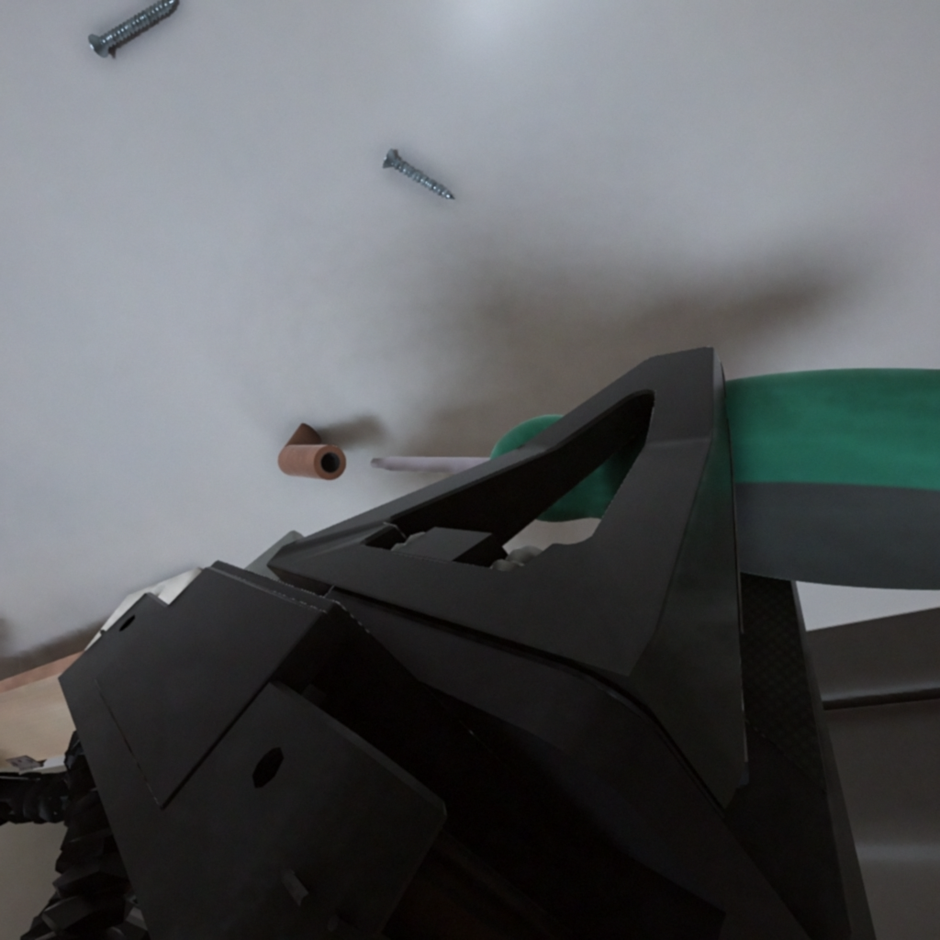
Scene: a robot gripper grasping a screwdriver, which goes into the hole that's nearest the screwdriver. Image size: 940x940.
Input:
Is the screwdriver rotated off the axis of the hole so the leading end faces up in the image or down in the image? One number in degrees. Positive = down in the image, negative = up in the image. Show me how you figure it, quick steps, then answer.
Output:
Leading end at [371, 463]
50 mm back along its center line: [452, 465]
If it were straight, that would be at [451, 467]
The difference has a component of 2.4 px up in the image
At about 3.33 px/mm, that's 2.4 / 3.33 = 0.7 mm
Its back end leans asin(0.7 / 50) = 1° that way, so its leading end points down in the image
Answer: 1
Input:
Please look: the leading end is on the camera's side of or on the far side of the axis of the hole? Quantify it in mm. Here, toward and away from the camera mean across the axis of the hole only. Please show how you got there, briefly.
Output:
Leading end at [371, 463], hole at [330, 462]
Gap along the axis ≈ 27.0 mm
Pushed straight in, it lands at [339, 461]
Its miss has a component of 8.6 px away from the camera
Scale that way ≈ 2.31 px/mm
Offset = 8.6 / 2.31 = 3.7 mm
Answer: far side, 3.7 mm
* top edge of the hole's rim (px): [330, 452]
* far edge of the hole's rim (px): [339, 463]
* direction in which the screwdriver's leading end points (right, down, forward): [-0.63, -0.02, 0.78]
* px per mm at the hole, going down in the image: 2.5
